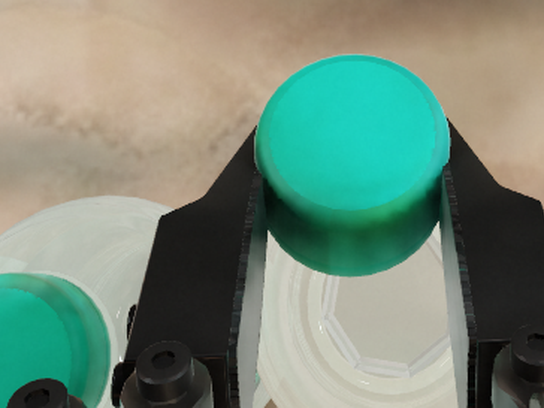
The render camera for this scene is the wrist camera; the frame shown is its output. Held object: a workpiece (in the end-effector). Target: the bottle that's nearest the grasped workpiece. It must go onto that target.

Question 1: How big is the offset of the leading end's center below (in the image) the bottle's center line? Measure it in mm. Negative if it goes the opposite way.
-17.3

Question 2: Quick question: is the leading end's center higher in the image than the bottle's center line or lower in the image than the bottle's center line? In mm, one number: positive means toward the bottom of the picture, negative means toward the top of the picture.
-17.3

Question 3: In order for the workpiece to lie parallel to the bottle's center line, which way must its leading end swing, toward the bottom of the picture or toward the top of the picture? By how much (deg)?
up, 22°

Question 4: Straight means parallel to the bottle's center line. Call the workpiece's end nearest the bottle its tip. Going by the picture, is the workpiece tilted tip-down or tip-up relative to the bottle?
tip-down

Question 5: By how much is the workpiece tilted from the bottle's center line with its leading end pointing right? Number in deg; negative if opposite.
-1

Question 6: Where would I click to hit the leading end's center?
[352, 186]

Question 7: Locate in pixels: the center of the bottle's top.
[393, 299]

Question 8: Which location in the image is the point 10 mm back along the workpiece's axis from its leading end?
[352, 156]
